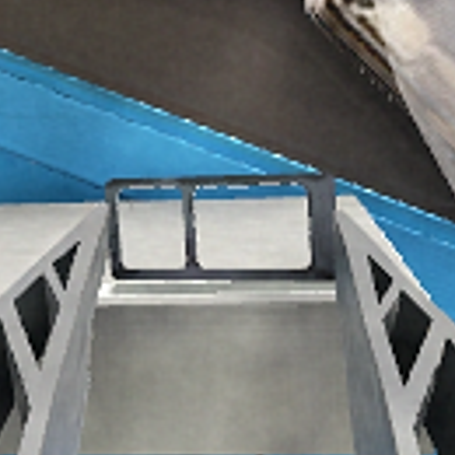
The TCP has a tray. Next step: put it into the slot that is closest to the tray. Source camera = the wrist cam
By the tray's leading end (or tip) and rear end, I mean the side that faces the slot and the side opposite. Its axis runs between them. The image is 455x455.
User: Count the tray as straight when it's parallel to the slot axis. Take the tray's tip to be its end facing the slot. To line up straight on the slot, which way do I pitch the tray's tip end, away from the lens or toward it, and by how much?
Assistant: Away from the lens, 14.2°
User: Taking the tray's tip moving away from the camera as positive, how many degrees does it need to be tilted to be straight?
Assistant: 14.2°
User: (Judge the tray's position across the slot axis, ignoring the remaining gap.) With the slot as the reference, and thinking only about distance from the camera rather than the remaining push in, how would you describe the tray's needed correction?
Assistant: Further from the camera
